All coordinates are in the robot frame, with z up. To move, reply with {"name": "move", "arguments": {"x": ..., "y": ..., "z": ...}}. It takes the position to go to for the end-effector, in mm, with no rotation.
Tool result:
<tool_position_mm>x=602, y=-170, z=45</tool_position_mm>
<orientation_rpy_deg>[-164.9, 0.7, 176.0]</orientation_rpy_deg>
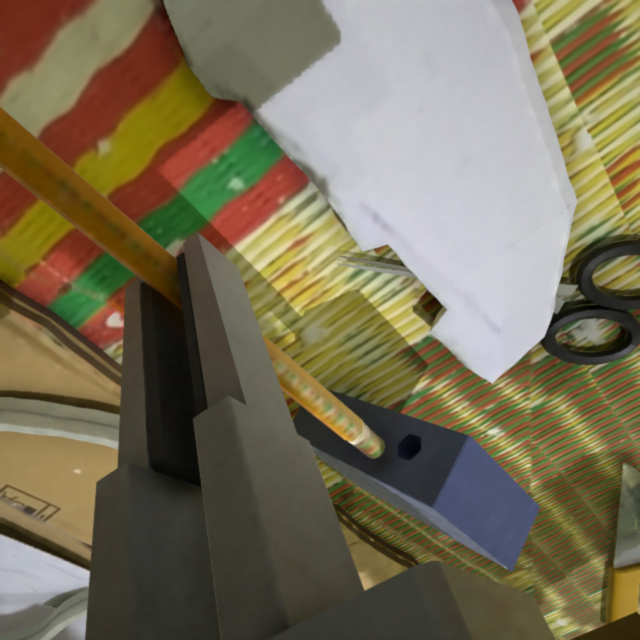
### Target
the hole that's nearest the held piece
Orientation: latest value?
[-164.9, 0.7, 176.0]
